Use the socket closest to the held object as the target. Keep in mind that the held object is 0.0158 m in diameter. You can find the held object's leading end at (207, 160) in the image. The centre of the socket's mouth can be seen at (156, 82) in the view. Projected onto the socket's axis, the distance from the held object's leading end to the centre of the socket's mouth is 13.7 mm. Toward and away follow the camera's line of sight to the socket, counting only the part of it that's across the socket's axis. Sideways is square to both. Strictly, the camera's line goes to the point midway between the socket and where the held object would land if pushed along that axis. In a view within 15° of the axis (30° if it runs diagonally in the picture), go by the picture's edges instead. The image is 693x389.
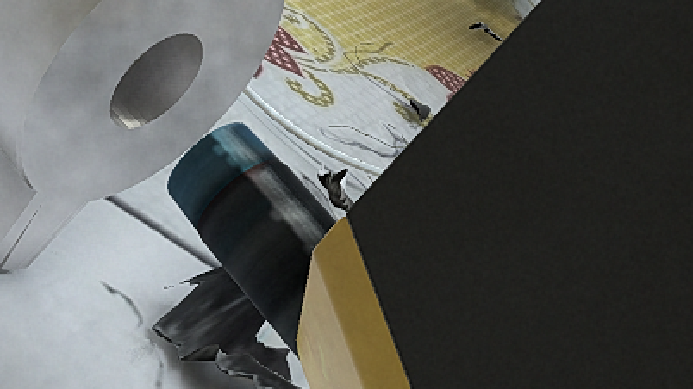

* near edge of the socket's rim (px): (136, 59)

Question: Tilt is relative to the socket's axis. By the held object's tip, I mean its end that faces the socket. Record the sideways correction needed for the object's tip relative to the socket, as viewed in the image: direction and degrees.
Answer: Left, 2°

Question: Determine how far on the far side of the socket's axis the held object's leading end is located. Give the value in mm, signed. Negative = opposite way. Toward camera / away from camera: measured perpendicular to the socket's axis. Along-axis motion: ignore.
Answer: 3

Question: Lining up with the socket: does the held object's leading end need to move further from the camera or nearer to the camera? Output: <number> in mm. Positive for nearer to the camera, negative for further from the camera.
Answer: 3
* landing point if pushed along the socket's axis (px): (152, 99)
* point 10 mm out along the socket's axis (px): (197, 127)
